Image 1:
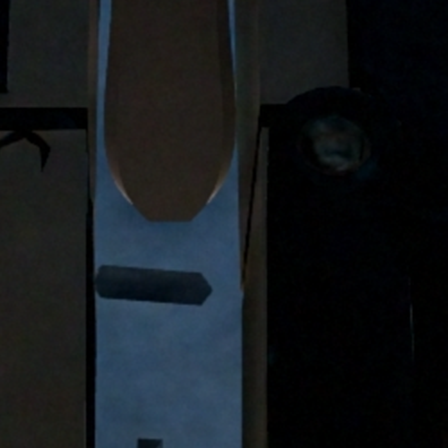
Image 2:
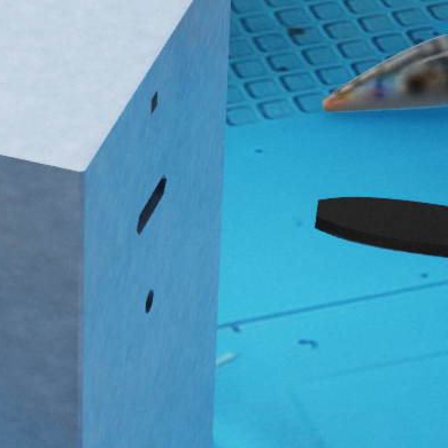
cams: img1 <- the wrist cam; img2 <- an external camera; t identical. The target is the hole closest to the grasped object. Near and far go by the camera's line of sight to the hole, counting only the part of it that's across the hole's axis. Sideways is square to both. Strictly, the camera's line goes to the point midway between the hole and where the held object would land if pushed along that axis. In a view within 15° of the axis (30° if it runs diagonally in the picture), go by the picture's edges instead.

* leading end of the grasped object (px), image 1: (169, 211)
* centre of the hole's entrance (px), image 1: (151, 285)
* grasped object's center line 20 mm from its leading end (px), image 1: (170, 107)
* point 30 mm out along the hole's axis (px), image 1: (215, 167)
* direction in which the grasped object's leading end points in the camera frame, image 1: [-0.04, 0.60, 0.80]
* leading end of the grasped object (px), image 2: (316, 213)
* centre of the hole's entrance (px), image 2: (151, 204)
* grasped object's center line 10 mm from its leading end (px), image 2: (385, 223)
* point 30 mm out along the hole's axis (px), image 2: (349, 247)
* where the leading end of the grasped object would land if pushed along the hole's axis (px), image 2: (159, 180)
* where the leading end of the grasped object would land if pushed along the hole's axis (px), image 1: (121, 303)

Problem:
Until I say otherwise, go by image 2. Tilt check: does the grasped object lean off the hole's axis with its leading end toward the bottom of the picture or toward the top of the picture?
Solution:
down

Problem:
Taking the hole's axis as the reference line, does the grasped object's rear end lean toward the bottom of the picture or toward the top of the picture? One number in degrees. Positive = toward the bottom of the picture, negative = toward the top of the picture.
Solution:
-4

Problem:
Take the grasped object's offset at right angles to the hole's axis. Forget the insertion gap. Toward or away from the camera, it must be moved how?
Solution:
Toward the camera

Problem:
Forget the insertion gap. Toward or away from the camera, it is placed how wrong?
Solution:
Too far away from the camera

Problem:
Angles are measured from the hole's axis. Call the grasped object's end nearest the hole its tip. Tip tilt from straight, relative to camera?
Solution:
12° toward the camera.
